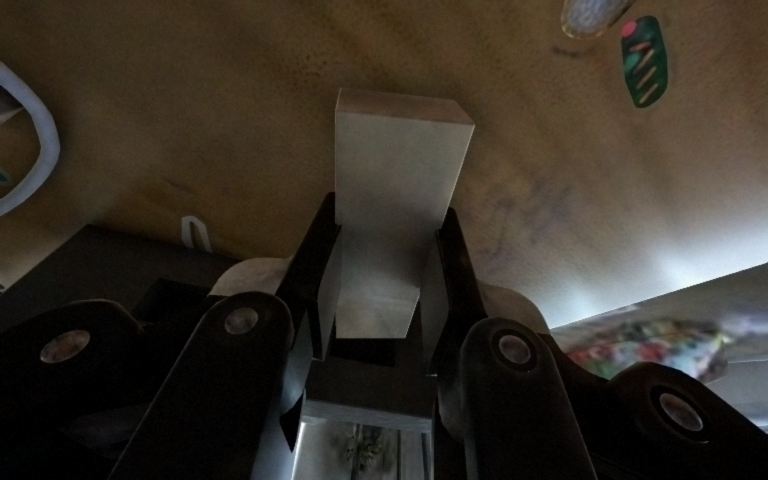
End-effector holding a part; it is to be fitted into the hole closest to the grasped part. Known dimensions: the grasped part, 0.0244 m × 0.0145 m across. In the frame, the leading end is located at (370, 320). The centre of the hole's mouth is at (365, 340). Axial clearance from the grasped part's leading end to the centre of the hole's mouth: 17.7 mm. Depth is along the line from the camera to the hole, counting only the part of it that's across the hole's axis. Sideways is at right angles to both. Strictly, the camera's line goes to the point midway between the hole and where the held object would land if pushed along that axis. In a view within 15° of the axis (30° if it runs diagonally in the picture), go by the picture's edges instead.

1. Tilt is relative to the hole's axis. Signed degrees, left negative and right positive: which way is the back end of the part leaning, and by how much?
-12°
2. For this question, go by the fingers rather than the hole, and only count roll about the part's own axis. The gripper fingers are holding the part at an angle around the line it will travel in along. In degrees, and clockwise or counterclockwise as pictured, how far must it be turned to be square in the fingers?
8 degrees, clockwise
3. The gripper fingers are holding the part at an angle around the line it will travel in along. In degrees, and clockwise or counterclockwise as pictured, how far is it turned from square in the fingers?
8 degrees, counterclockwise
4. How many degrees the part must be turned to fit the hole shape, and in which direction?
7° clockwise
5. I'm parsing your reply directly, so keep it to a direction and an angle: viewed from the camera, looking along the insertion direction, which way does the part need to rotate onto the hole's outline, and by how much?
clockwise 7°
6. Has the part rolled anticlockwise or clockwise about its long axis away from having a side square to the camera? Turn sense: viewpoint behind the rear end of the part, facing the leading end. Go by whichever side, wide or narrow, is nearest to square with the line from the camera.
Anticlockwise
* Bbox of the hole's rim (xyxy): [328, 315, 396, 367]
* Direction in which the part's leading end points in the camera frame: [-0.11, 0.74, 0.66]
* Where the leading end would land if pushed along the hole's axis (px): (359, 339)
